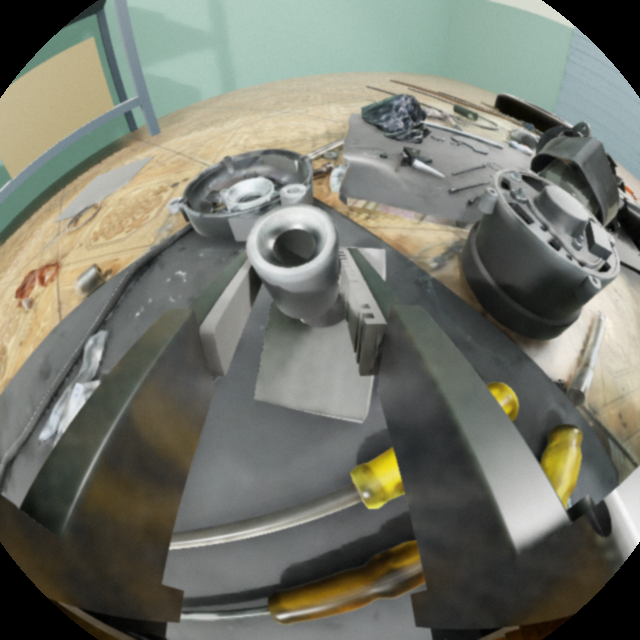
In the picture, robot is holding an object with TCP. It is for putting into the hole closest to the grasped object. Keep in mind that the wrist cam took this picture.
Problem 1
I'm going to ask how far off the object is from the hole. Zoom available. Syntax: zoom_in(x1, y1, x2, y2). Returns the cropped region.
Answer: zoom_in(210, 200, 370, 360)
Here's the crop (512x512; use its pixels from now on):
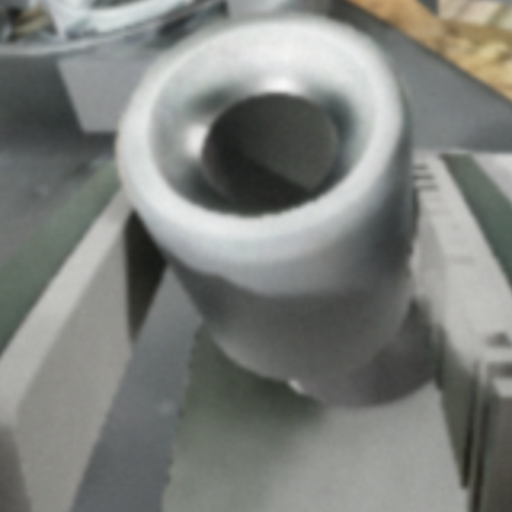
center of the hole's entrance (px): (362, 300)
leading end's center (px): (304, 278)
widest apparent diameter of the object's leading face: 217 px
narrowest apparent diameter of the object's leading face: 194 px
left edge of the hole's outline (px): (257, 309)
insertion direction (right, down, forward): [0.23, 0.24, 0.94]
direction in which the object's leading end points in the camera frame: [0.06, 0.30, 0.95]
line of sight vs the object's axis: 26 degrees
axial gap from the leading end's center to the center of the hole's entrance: 9 mm
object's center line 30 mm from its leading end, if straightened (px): (215, 164)
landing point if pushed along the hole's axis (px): (323, 302)
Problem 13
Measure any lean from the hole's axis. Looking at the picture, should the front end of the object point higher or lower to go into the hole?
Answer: higher
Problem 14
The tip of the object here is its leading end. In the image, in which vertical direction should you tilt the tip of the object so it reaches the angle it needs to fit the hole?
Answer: Up
